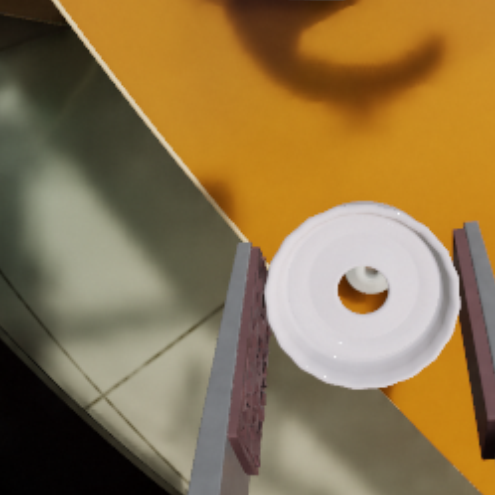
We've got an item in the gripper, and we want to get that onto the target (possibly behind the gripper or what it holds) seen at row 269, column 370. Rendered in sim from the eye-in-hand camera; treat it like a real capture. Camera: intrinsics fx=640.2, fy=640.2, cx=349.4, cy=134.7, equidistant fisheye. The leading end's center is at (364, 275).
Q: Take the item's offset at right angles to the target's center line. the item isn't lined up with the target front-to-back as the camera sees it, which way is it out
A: forward, toward the camera

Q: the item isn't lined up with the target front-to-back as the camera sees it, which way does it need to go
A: back, away from the camera

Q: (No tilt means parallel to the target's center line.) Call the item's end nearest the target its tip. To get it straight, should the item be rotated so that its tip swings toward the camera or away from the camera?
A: Toward the camera

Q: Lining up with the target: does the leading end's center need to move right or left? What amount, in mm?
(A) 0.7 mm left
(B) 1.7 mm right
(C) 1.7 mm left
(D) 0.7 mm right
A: B

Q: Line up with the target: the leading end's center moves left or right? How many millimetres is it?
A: 1.7 mm right

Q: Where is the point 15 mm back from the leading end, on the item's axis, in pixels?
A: (362, 291)

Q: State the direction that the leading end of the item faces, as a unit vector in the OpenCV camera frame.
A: [0.05, -0.05, 1.00]

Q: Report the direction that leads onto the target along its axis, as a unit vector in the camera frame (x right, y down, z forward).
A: [0.05, -0.11, 0.99]

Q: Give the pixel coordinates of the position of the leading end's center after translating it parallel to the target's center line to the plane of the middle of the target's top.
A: (366, 248)

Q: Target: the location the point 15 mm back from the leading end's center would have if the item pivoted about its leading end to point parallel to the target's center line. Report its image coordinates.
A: (362, 294)
